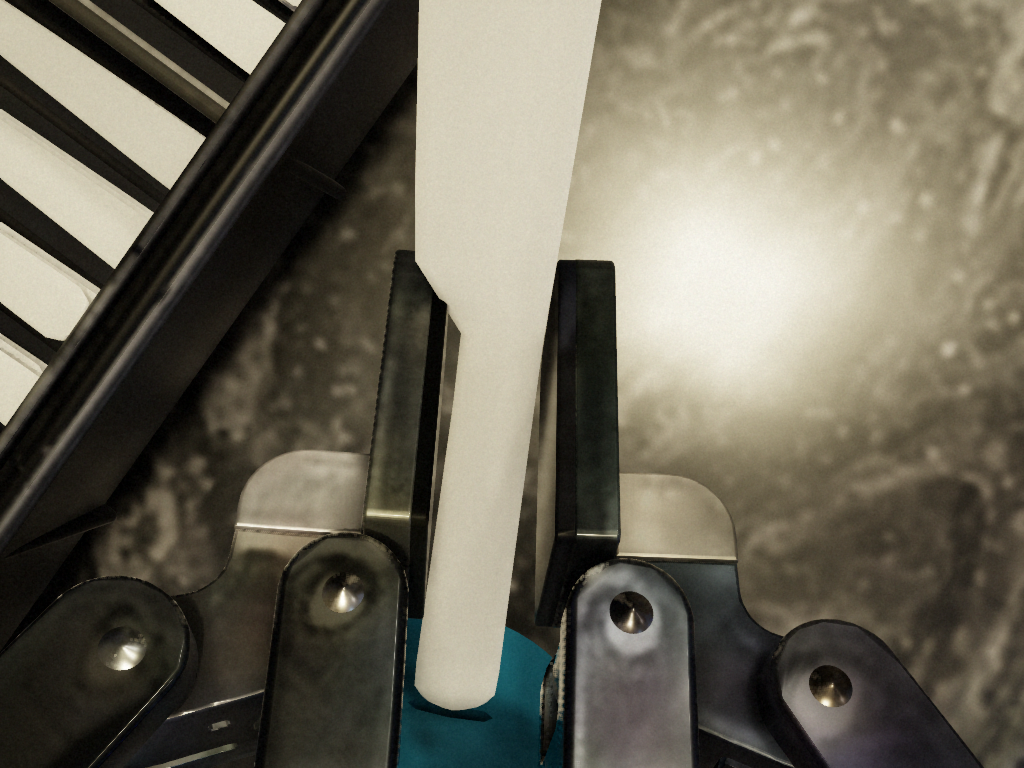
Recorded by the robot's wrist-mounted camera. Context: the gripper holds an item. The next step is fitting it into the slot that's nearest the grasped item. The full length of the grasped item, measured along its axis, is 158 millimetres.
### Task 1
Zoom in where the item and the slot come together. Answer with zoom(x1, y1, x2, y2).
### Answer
zoom(270, 438, 600, 768)
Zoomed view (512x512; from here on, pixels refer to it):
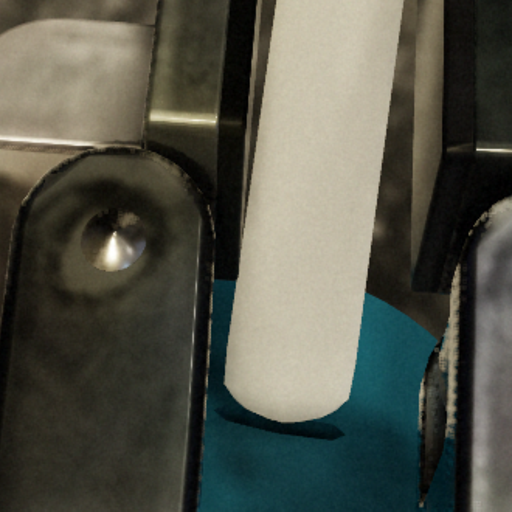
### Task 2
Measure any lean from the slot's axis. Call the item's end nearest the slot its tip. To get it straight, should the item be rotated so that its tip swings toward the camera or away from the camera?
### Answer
Toward the camera
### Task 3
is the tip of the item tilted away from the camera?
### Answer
yes
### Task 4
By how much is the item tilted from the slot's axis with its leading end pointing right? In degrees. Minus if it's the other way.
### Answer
5
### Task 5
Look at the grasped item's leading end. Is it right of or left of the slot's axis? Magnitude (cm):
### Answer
0.03 cm right
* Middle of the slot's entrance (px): [279, 424]
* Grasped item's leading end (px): [284, 416]
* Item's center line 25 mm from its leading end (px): [297, 274]
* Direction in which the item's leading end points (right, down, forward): [-0.08, 0.72, 0.69]
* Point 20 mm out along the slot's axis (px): [319, 280]
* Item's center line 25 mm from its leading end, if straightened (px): [335, 232]
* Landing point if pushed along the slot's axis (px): [282, 423]
